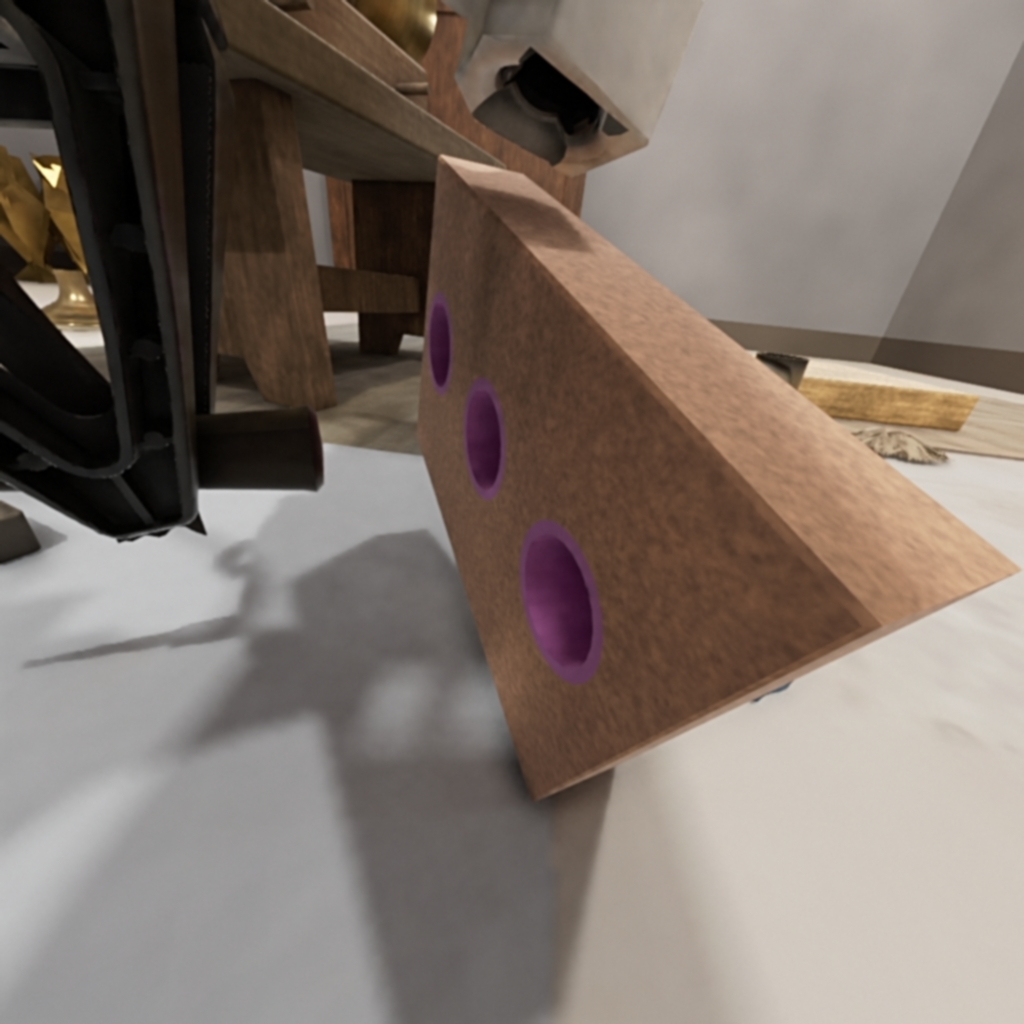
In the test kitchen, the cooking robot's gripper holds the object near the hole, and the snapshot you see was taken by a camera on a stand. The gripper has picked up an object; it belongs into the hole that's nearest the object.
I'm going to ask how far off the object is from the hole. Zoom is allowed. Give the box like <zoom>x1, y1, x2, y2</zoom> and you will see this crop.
<zoom>170, 270, 580, 680</zoom>
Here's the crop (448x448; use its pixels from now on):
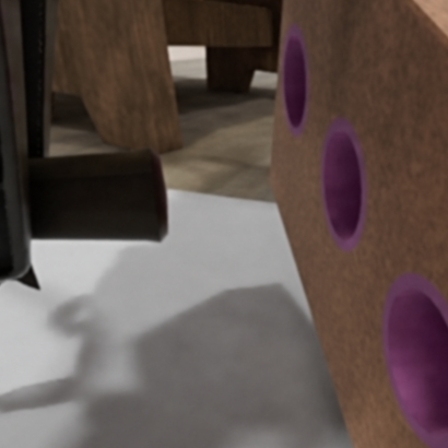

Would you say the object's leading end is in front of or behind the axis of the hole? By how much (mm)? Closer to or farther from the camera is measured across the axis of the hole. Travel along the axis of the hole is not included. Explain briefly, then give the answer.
Leading end at (167, 195), hole at (340, 186)
Gap along the axis ≈ 35.0 mm
Pushed straight in, it lands at (334, 187)
Its miss has a component of 6.6 px away from the viewer
Scale that way ≈ 1.47 px/mm
Offset = 6.6 / 1.47 = 4.5 mm
Answer: Behind, 4.5 mm
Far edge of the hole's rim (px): (324, 187)
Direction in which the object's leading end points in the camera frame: [0.91, -0.10, 0.40]
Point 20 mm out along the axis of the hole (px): (247, 190)
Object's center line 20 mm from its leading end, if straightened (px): (46, 201)
